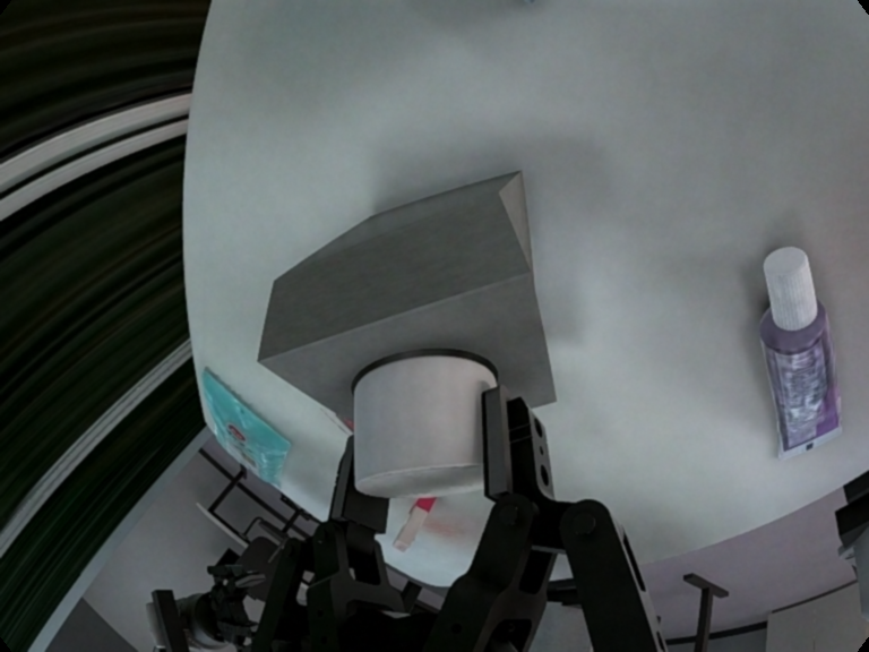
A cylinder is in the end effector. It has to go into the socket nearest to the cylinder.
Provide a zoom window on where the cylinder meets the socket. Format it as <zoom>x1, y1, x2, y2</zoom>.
<zoom>300, 250, 600, 550</zoom>
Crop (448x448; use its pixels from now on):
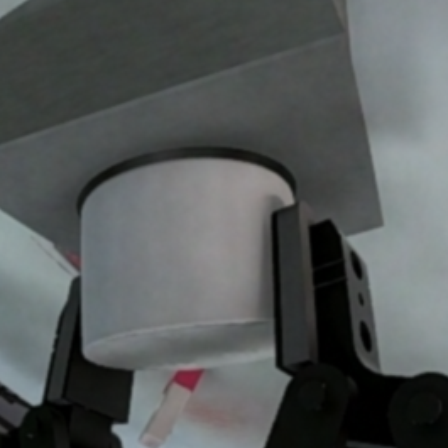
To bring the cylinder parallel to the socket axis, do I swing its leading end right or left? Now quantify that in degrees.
1° left
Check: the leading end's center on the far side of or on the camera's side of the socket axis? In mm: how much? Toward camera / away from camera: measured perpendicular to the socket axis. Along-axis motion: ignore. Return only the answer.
4.8 mm to the camera's side
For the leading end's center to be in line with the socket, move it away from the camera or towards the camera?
Away
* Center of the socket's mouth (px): (187, 206)
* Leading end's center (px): (187, 209)
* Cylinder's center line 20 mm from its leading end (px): (194, 283)
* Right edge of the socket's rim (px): (295, 194)
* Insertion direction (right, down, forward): [-0.11, -0.80, 0.59]
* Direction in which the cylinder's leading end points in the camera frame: [-0.09, -0.81, 0.58]
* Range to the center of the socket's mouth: 14.7 cm
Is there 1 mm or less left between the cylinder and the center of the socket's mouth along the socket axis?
No
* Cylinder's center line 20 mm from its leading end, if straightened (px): (195, 283)
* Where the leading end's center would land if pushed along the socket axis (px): (186, 198)
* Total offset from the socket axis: 4.8 mm
